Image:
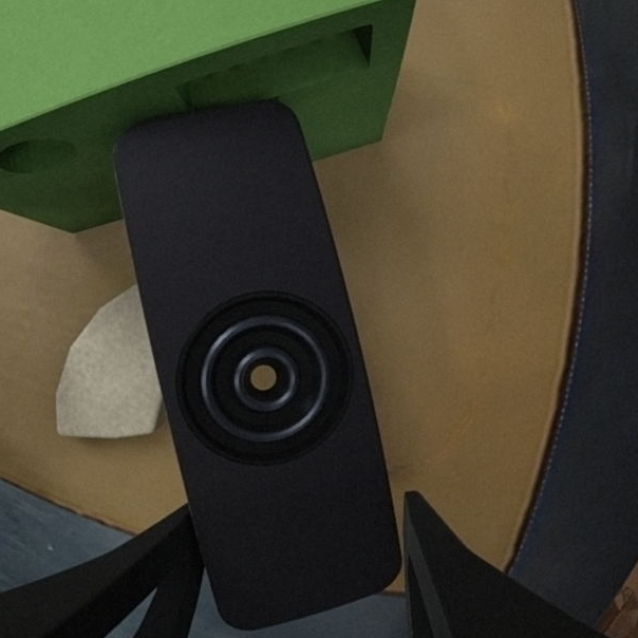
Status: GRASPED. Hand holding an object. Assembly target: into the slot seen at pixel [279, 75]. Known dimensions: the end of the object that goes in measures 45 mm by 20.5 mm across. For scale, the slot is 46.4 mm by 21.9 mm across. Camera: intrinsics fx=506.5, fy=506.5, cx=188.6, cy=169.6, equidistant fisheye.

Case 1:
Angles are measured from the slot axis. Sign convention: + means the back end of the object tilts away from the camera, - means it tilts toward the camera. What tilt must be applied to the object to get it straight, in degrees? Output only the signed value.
-2

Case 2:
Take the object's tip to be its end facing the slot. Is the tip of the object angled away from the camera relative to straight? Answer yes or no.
no

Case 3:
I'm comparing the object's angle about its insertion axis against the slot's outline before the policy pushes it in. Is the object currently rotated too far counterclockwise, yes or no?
No.

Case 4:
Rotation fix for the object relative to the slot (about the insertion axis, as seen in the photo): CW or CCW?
CCW

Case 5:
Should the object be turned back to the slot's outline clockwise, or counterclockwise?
counterclockwise

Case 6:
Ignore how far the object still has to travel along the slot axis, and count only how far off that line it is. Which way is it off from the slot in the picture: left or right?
Left

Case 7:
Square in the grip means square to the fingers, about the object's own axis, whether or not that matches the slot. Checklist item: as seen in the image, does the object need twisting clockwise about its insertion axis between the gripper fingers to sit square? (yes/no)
No

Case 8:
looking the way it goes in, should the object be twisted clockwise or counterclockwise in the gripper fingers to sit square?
counterclockwise

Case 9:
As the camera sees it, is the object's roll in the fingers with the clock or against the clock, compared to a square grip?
with the clock

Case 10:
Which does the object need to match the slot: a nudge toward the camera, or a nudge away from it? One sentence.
It needs a nudge toward the camera.

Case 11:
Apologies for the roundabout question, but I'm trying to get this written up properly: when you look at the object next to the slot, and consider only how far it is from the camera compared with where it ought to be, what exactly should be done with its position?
Move it closer to the camera
